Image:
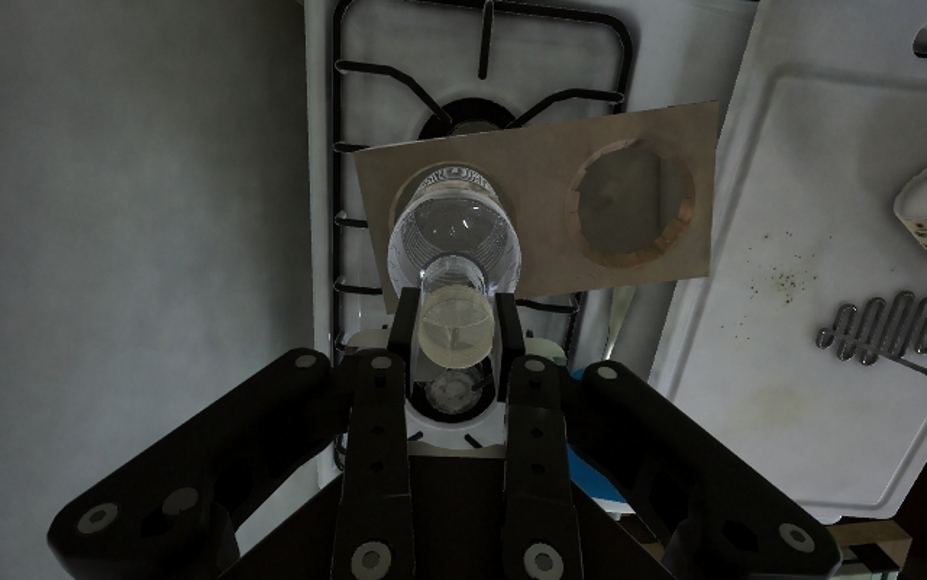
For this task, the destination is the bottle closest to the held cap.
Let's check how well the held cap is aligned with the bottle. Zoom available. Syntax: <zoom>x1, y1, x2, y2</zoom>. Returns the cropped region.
<zoom>390, 220, 550, 380</zoom>
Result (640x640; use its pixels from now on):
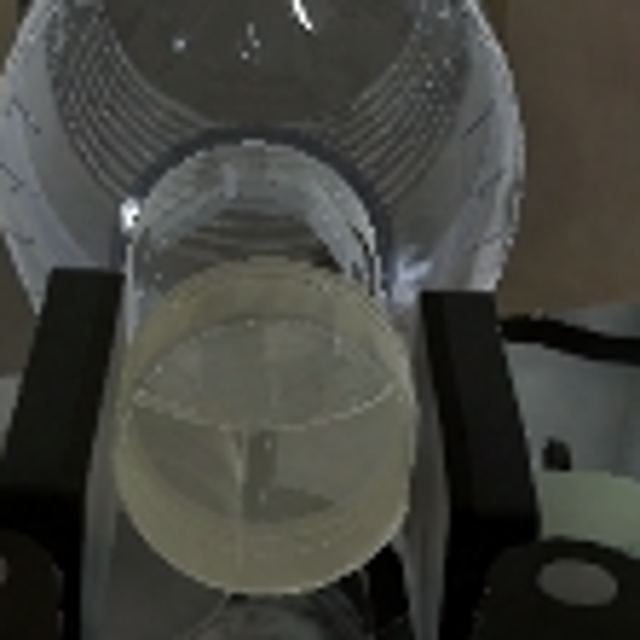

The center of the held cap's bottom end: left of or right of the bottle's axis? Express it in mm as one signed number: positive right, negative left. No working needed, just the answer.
1.6

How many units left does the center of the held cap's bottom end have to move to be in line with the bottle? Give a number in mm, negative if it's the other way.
1.6

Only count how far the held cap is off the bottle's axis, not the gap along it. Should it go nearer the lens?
Yes

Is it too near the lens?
No

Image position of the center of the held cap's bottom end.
(266, 400)

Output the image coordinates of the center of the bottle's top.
(251, 304)

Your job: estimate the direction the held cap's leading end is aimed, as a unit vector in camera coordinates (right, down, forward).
[-0.02, -0.32, 0.95]

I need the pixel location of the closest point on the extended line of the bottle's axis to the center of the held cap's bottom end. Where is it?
(251, 321)

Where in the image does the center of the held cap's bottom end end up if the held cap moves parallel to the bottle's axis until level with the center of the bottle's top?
(266, 381)

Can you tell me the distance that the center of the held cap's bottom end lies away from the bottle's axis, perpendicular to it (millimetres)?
7.9 mm
